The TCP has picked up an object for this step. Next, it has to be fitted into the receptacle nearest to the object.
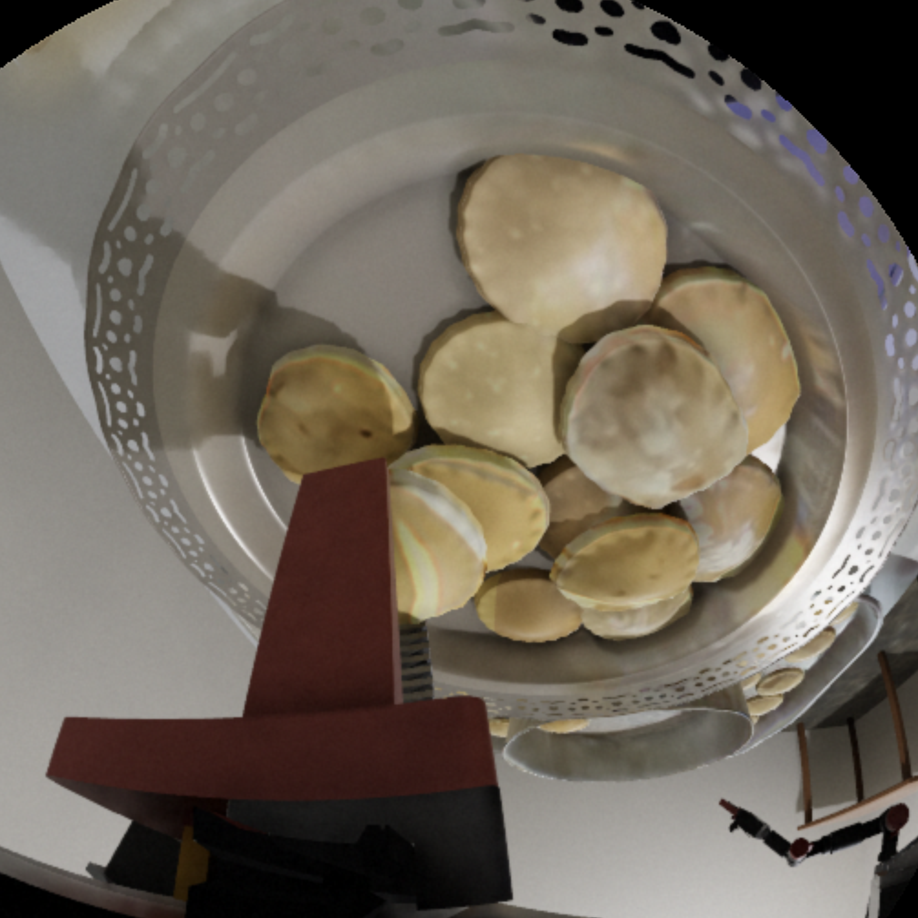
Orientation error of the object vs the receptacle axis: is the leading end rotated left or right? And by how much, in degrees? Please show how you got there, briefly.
Leading end at (396, 556)
10 mm back along its center line: (390, 584)
If it were straight, that would be at (387, 585)
The difference has a component of 3.0 px right
At about 3.88 px/mm, that's 3.0 / 3.88 = 0.8 mm
Its rear end leans asin(0.8 / 10) = 5° that way, so its leading end points left
=> left, 5 deg
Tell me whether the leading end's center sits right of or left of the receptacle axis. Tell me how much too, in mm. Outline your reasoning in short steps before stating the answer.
Leading end at (396, 556), receptacle at (485, 522)
Gap along the axis ≈ 20.3 mm
Pushed straight in, it lands at (410, 506)
Its miss has a component of 76.5 px left
Scale that way ≈ 3.32 px/mm
Offset = 76.5 / 3.32 = 23.0 mm
=> left, 23.0 mm
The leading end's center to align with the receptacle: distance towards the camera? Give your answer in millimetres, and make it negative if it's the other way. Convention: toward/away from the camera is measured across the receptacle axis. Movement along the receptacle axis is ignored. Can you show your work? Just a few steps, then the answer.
Leading end at (396, 556), receptacle at (485, 522)
Gap along the axis ≈ 20.3 mm
Pushed straight in, it lands at (410, 506)
Its miss has a component of 0.5 px closer to the camera
Scale that way ≈ 2.39 px/mm
Offset = 0.5 / 2.39 = 0.2 mm
=> -0.2
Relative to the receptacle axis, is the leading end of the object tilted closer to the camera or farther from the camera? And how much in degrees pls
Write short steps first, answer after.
Leading end at (396, 556)
10 mm back along its center line: (390, 584)
If it were straight, that would be at (387, 585)
The difference has a component of 1.9 px closer to the camera
At about 2.27 px/mm, that's 1.9 / 2.27 = 0.8 mm
Its rear end leans asin(0.8 / 10) = 5° that way, so its leading end points farther from the camera
=> farther, 5 deg
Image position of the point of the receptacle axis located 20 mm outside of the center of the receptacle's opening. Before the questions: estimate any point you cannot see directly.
(479, 574)
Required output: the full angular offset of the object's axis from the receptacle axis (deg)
7 deg
